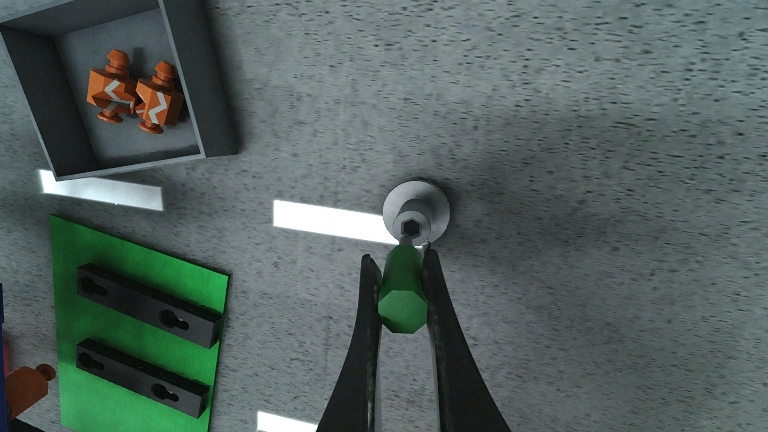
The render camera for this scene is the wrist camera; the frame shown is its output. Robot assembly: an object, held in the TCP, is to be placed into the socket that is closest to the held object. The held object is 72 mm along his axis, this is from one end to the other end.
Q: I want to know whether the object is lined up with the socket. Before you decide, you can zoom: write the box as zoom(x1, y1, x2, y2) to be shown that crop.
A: zoom(350, 200, 450, 300)
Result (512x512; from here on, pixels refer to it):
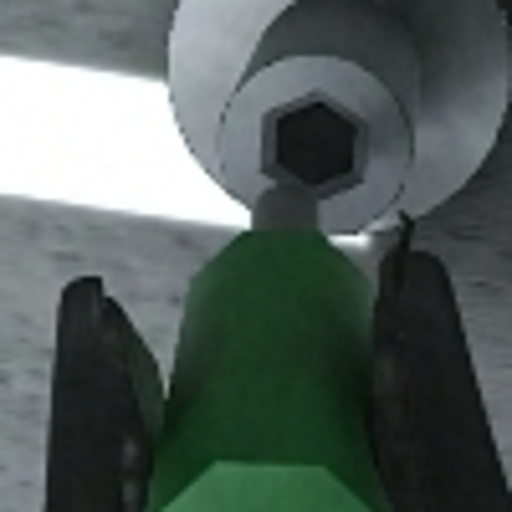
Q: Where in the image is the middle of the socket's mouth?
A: [314, 148]
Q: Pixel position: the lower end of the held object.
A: [286, 193]
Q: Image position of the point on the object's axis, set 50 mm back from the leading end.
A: [277, 413]
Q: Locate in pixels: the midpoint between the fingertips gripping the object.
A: [269, 274]
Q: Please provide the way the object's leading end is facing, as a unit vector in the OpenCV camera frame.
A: [0.08, -0.27, 0.96]
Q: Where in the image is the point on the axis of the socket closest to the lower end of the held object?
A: [305, 179]
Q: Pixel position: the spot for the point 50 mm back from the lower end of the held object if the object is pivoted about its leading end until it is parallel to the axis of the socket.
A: [221, 403]
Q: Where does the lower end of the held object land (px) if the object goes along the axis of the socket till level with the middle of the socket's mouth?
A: [296, 161]
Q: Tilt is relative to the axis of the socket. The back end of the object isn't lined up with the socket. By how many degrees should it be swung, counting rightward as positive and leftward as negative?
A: -4.9°
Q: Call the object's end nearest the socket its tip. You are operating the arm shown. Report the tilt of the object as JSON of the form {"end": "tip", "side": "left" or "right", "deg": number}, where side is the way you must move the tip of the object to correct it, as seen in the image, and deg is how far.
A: {"end": "tip", "side": "right", "deg": 4.9}
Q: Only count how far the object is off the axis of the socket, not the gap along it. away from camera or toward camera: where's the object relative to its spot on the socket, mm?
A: away from camera, 2 mm
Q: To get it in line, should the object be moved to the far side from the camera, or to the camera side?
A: To the camera side, 2 mm.
